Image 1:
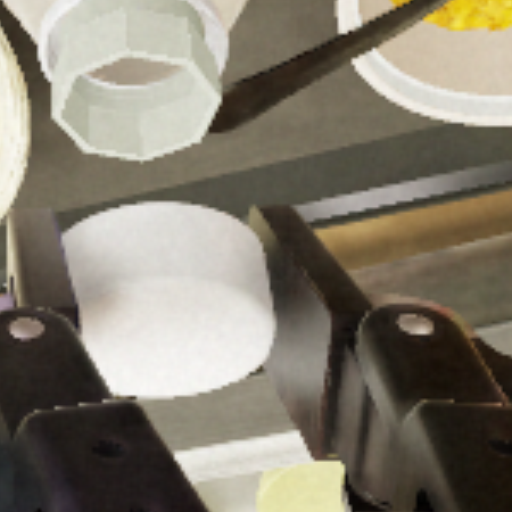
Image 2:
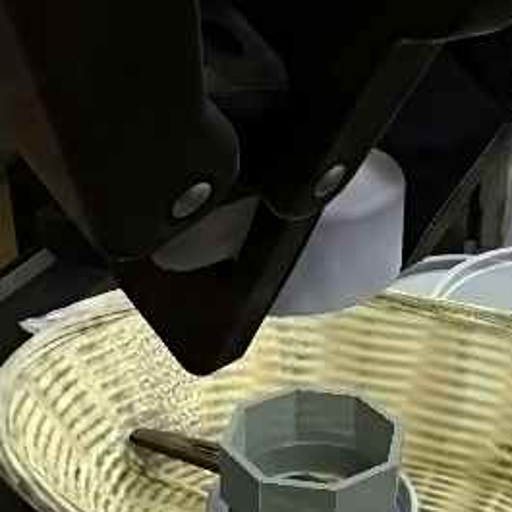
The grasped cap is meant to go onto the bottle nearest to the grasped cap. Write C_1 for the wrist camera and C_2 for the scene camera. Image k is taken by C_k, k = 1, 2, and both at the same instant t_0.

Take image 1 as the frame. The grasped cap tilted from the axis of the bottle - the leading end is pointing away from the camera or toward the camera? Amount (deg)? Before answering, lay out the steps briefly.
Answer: Leading end at (154, 267)
10 mm back along its center line: (159, 323)
If it were straight, that would be at (158, 323)
The difference has a component of 0.0 px away from the camera
At about 3.47 px/mm, that's 0.0 / 3.47 = 0.0 mm
Its rear end leans asin(0.0 / 10) = 0° that way
Final answer: 0°
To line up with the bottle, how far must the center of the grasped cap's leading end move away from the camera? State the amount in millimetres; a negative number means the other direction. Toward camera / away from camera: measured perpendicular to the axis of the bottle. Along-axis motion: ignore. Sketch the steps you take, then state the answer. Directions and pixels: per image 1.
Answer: Image 1: leading end at (154, 267), bottle at (136, 109)
Image 2: leading end at (281, 258), bottle at (313, 433)
Let g be the gap along the axis, d the offset away from image 1's camera, and s the offset to the right in image 1
s ≈ 0.8 mm
In image 1 it looks 24.9 mm out along the axis: 0.74 g + 0.67 d = 24.9
In image 2 it looks -5.1 mm across the axis (right is positive): -0.82 d - 0.57 s = -5.1
Solving: g = 28.5 mm, d = 5.7 mm
Final answer: -5.7
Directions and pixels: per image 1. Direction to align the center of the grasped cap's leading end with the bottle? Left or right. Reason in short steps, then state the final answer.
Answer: Leading end at (154, 267), bottle at (136, 109)
Gap along the axis ≈ 28.4 mm
Pushed straight on, it lands at (142, 130)
Its miss has a component of 4.9 px right
Scale that way ≈ 5.85 px/mm
Offset = 4.9 / 5.85 = 0.8 mm
Final answer: Left
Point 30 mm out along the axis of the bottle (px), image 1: (147, 256)
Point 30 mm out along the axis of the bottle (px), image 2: (317, 257)
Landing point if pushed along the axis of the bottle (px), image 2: (280, 423)
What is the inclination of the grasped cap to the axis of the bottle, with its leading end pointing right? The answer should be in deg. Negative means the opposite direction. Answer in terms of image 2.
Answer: 0
